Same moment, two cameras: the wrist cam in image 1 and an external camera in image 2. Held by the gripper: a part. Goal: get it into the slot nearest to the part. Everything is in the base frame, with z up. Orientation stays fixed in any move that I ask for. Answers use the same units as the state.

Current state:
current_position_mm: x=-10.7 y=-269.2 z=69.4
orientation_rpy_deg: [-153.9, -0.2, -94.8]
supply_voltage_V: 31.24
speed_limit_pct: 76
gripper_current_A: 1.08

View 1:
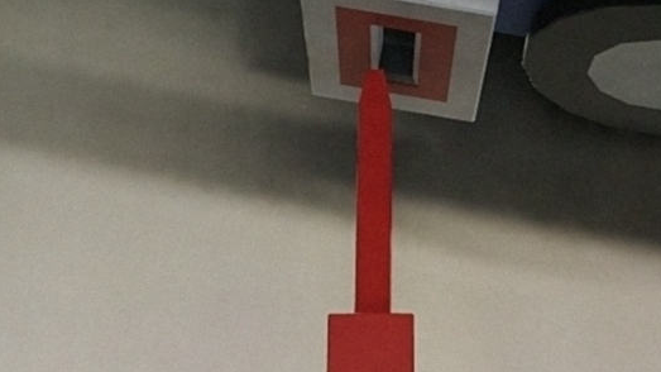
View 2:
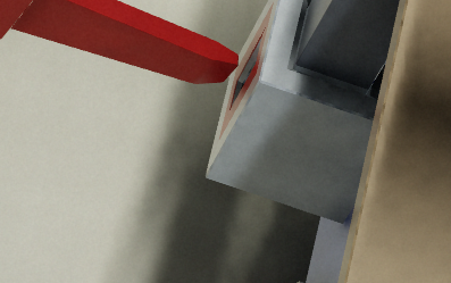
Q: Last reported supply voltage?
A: 31.24 V
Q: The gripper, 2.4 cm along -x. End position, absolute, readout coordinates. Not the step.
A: x=-34.7 y=-269.2 z=69.4
